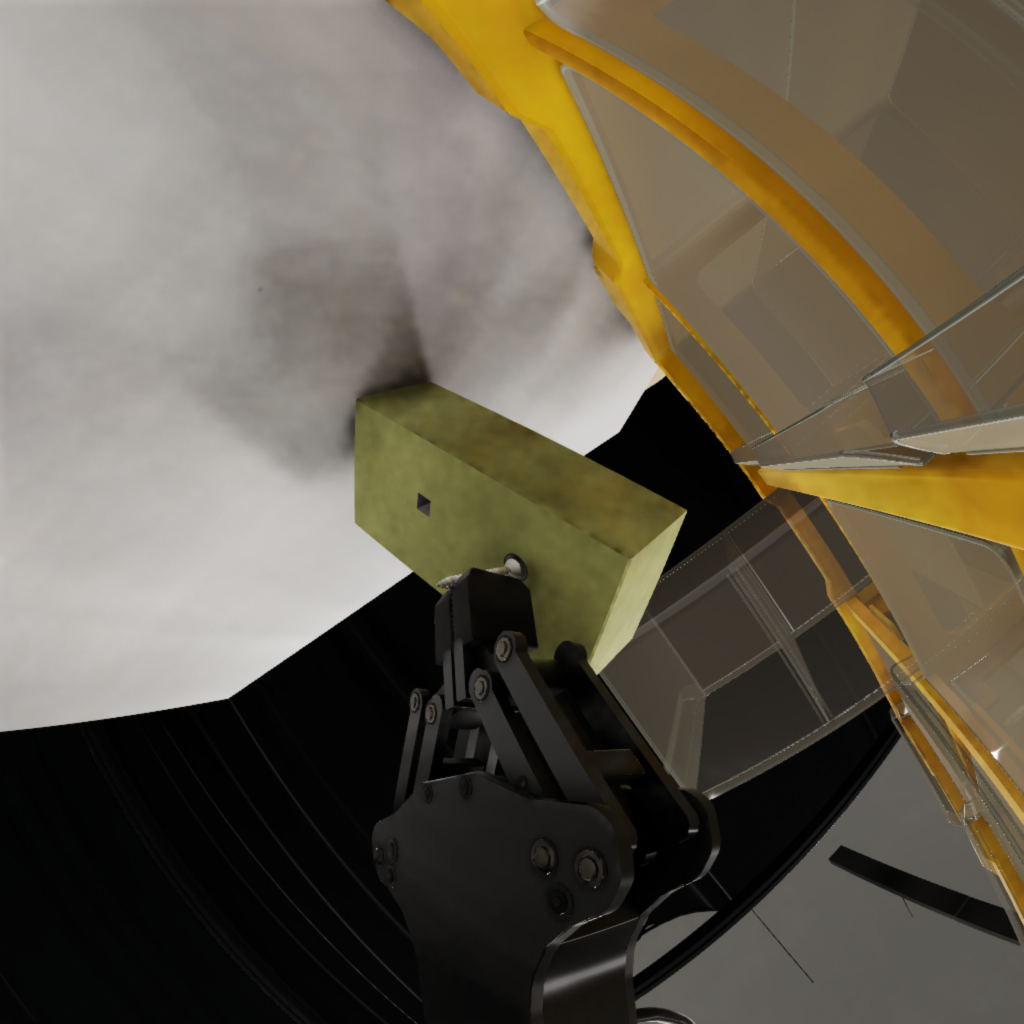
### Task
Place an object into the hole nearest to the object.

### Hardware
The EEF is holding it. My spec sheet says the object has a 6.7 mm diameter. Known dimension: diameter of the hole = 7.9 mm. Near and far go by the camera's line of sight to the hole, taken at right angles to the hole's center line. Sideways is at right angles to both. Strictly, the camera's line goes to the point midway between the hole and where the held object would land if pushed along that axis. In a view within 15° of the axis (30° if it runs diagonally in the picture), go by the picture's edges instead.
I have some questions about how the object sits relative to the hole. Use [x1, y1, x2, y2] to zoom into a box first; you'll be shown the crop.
[410, 490, 590, 670]
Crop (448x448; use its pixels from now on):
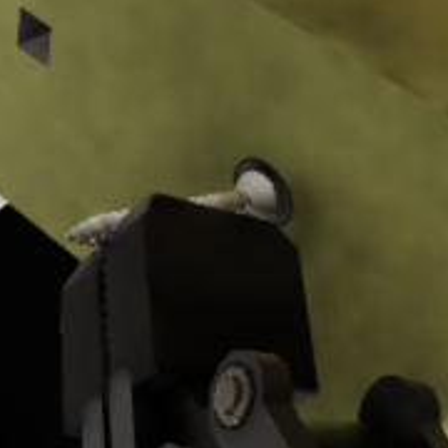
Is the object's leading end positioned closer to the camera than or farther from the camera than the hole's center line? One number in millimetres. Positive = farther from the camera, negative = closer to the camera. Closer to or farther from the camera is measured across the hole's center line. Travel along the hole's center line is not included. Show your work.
Leading end at (258, 201), hole at (262, 193)
Gap along the axis ≈ 3.1 mm
Pushed straight in, it lands at (276, 189)
Its miss has a component of 13.8 px closer to the camera
Scale that way ≈ 5.99 px/mm
Offset = 13.8 / 5.99 = 2.3 mm
Answer: -2.3
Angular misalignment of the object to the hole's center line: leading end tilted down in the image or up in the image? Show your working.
Leading end at (258, 201)
20 mm back along its center line: (110, 229)
If it were straight, that would be at (127, 282)
The difference has a component of 54.0 px up in the image
At about 10.19 px/mm, that's 54.0 / 10.19 = 5.3 mm
Its tail end leans asin(5.3 / 20) = 15° that way, so its leading end points down in the image
Answer: Down
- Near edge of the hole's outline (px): (282, 180)
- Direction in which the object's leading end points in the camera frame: [0.72, -0.06, 0.69]
